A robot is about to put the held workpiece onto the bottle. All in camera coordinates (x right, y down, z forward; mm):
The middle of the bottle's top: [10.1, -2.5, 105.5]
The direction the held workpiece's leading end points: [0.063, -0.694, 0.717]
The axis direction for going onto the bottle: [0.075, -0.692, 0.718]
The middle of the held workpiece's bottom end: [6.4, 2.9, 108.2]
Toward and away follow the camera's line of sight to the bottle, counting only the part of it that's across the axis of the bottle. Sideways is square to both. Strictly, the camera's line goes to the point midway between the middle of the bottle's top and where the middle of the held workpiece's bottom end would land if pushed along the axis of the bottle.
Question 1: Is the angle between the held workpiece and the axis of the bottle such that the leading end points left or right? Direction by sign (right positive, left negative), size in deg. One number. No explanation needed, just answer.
-1
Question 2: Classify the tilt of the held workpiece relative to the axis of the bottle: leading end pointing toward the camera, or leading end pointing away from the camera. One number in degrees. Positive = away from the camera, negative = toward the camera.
0
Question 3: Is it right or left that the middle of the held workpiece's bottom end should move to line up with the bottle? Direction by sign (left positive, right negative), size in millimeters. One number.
-3.7
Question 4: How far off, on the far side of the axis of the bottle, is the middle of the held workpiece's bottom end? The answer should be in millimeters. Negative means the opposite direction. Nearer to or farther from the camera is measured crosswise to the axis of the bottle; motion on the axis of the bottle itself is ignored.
5.6
